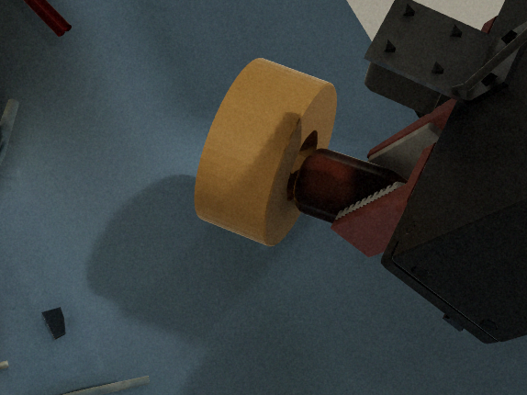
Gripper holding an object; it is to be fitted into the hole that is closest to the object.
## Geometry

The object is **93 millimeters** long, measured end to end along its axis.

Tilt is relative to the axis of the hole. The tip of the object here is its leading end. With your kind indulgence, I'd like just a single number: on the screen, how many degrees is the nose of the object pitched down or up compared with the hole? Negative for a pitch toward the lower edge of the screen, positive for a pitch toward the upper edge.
-2°
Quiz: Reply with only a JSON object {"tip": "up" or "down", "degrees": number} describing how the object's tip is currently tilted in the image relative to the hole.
{"tip": "down", "degrees": 2}
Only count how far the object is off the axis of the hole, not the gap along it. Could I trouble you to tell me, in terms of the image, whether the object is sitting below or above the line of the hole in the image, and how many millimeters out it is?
Below, 3.9 mm
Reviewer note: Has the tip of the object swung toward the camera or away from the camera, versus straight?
The tip has swung 4° away from the camera.
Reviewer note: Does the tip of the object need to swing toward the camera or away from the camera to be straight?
The tip needs to swing 4° toward the camera.
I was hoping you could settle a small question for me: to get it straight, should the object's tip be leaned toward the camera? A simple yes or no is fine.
Yes
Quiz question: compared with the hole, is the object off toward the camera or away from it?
Away from it
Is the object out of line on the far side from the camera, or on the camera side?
On the far side from the camera, 3.8 mm.
